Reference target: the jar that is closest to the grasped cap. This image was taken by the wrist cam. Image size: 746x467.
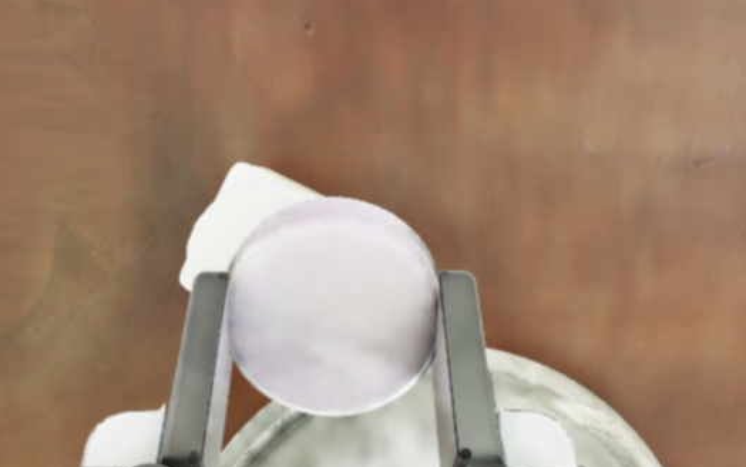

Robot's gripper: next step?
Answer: Swing the grasped cap's rear end 16 deg toward the top of the picture, pivoting on its leading end. Move the grasped cap 19.1 mm left and 3.9 mm toward the top of the picture. Then slide it straight on.
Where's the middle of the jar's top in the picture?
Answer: (259, 259)
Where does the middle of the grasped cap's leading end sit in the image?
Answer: (332, 299)
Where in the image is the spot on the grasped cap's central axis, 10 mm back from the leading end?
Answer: (333, 320)
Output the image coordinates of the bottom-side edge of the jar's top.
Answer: (259, 333)
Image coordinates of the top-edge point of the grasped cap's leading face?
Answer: (332, 194)
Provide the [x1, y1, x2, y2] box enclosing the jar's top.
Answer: [186, 186, 332, 332]
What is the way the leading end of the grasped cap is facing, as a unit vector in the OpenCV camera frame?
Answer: [-0.02, -0.27, 0.96]
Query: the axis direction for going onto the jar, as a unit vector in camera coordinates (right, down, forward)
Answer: [-0.01, -0.01, 1.00]
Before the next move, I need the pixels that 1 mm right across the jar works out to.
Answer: 3.8
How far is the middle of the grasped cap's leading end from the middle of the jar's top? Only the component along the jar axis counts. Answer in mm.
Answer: Hard to tell from nearly end-on: probably 29 to 49 mm. A look from the side would settle it.
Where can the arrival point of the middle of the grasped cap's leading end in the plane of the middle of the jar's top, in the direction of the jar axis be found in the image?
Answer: (331, 274)
